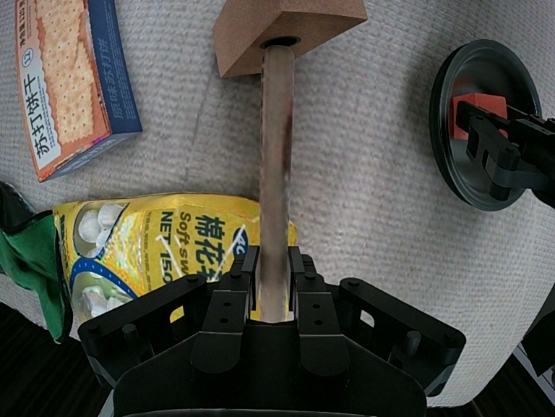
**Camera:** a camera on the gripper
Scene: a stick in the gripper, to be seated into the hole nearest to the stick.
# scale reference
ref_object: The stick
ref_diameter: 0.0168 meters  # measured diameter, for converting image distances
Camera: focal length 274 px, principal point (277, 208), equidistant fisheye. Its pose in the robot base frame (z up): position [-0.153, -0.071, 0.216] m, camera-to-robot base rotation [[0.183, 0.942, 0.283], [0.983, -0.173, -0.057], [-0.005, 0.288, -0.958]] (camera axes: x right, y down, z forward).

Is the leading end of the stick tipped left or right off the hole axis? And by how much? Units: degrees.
right, 12°
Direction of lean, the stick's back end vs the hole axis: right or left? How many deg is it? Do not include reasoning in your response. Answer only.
left, 12°
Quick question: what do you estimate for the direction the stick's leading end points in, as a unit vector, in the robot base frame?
[-0.98, 0.21, -0.02]
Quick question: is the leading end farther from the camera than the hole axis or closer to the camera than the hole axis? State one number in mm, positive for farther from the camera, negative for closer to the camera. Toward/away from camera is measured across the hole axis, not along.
0.8
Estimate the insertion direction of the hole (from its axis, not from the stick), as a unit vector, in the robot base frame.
[-1.00, 0.00, 0.00]
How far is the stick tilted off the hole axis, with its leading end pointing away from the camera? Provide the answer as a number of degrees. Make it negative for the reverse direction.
2
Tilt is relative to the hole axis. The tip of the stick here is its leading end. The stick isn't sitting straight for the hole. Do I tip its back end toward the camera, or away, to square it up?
Away
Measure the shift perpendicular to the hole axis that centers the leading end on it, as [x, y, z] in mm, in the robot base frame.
[0.0, 1.5, 0.9]
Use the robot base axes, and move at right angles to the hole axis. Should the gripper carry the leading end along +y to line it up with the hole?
yes
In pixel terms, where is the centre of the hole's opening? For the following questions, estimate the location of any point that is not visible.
(280, 43)
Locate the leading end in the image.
(278, 48)
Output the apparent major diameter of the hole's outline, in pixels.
34 px
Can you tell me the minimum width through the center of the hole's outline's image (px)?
10 px
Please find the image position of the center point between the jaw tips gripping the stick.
(273, 265)
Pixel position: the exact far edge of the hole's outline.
(281, 47)
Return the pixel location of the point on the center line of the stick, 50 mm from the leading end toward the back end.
(276, 141)
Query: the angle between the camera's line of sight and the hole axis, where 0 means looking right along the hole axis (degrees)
73°
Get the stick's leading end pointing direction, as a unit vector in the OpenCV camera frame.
[0.02, -0.96, -0.27]
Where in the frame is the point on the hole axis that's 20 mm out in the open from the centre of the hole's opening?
(287, 78)
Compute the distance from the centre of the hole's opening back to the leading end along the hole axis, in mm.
2.4 mm
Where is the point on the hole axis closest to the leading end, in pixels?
(281, 47)
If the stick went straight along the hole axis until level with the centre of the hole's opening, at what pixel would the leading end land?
(277, 44)
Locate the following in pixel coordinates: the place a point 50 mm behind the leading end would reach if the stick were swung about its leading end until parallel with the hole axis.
(295, 139)
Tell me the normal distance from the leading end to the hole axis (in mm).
1.8 mm
